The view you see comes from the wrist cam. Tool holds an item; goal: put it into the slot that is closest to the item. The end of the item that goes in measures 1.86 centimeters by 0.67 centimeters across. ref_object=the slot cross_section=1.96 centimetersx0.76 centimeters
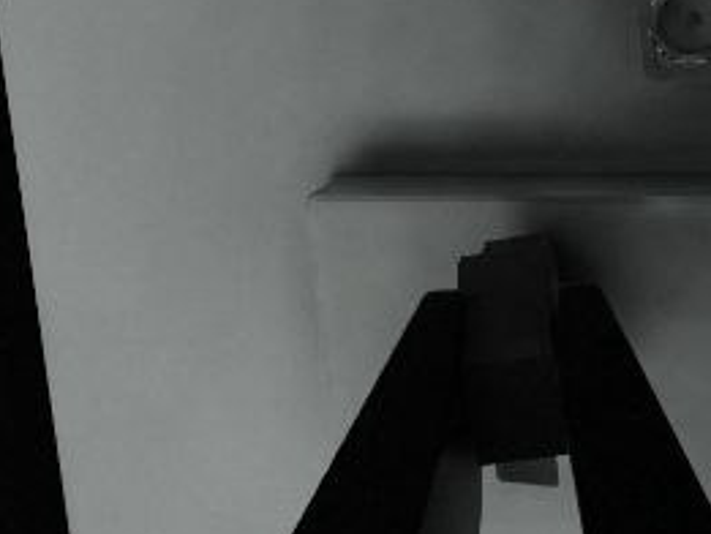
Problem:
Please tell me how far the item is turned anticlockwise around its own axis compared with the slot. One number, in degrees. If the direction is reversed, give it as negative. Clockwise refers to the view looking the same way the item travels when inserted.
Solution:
+6
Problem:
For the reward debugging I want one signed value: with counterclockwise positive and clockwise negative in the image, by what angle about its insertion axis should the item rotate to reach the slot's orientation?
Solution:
-6°
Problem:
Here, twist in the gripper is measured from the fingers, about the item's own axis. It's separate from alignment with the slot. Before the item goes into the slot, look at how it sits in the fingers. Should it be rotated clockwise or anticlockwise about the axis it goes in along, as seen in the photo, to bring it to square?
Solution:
It should be rotated clockwise.
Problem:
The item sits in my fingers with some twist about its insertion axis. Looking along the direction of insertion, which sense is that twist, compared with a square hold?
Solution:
Counterclockwise
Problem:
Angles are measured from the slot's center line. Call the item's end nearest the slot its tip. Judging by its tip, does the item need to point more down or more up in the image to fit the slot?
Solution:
up
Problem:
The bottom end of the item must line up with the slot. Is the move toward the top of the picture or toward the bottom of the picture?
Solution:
Down
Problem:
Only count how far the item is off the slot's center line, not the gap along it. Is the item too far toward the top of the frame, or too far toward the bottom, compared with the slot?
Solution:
Too far toward the top
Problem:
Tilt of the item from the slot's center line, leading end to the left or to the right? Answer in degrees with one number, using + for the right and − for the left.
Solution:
-14
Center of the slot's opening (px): (519, 403)
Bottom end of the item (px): (531, 317)
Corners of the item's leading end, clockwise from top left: (484, 241), (543, 232), (578, 392), (519, 400)
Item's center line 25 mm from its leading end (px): (516, 407)
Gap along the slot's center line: 3.0 mm
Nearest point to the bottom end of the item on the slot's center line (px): (511, 414)
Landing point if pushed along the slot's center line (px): (539, 307)
